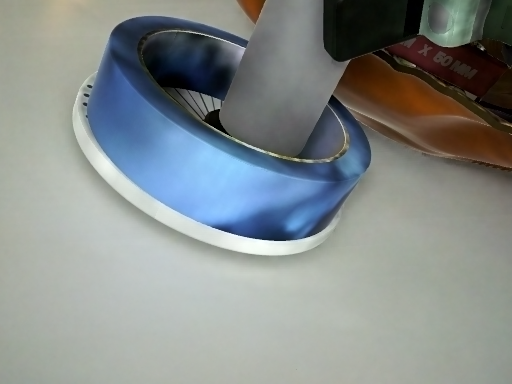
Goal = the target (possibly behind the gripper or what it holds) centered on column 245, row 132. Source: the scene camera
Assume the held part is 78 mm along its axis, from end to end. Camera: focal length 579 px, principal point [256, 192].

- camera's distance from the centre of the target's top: 20.2 cm
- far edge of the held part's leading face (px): [270, 111]
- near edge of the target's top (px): [235, 149]
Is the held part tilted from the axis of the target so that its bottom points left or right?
right
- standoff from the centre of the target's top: 4 mm
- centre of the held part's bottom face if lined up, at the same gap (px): [250, 123]
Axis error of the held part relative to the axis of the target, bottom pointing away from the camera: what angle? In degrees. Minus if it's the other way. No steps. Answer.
3.5
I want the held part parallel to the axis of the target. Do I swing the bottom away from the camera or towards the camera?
towards
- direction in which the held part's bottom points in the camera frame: [-0.37, 0.74, 0.56]
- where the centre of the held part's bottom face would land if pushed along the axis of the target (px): [257, 137]
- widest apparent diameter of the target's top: 85 px
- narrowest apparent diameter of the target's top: 37 px
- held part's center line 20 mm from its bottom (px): [285, 79]
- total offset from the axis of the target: 4 mm
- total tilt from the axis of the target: 4.5°
